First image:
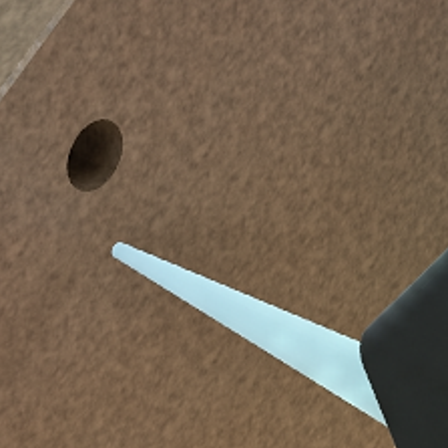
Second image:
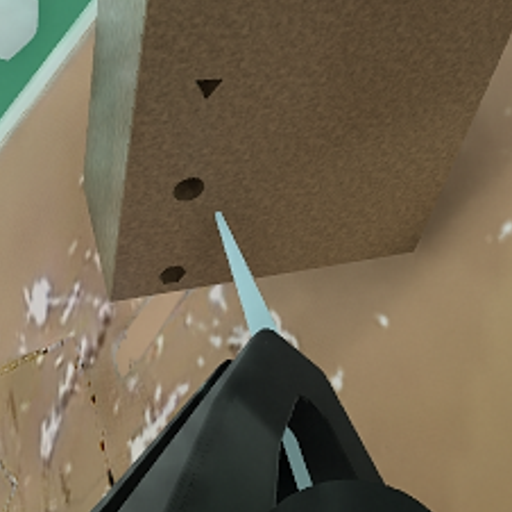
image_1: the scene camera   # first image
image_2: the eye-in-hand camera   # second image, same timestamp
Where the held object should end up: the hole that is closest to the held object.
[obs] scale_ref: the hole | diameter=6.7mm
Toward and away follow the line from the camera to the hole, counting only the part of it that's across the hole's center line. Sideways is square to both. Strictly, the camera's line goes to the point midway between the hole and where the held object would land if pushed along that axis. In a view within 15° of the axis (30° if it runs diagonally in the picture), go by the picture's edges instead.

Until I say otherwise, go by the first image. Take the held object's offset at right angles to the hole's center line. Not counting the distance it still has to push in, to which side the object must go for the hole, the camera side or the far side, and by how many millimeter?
To the camera side, 5 mm.
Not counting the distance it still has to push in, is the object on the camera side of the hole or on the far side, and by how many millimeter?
On the far side, 5 mm.
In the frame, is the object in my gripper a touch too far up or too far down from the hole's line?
down
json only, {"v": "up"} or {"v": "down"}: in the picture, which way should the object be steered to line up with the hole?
{"v": "up"}
